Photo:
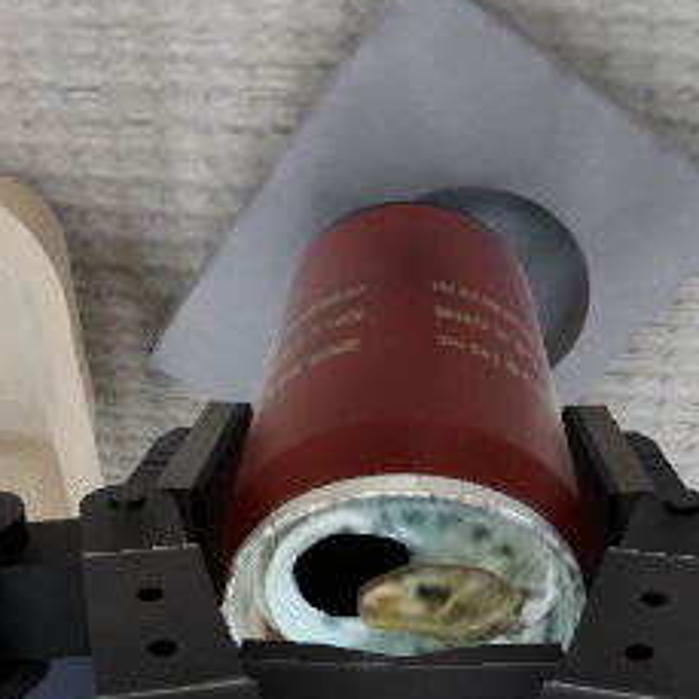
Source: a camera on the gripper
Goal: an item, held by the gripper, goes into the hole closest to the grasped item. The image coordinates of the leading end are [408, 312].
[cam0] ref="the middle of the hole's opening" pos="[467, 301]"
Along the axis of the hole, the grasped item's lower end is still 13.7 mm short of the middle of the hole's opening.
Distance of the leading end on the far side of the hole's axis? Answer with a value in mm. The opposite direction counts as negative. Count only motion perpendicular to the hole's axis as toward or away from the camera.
-6.4

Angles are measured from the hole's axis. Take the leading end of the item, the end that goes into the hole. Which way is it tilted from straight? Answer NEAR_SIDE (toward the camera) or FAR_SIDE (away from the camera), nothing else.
FAR_SIDE

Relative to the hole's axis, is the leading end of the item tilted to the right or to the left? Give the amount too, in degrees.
right, 1 degree

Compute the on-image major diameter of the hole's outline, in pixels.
248 px

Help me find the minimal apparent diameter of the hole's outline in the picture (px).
214 px

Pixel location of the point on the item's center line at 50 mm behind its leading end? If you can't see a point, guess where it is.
[406, 456]

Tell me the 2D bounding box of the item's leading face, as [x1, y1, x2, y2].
[286, 199, 530, 412]

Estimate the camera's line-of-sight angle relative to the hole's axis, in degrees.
30 degrees

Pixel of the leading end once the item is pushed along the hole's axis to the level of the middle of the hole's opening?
[408, 282]
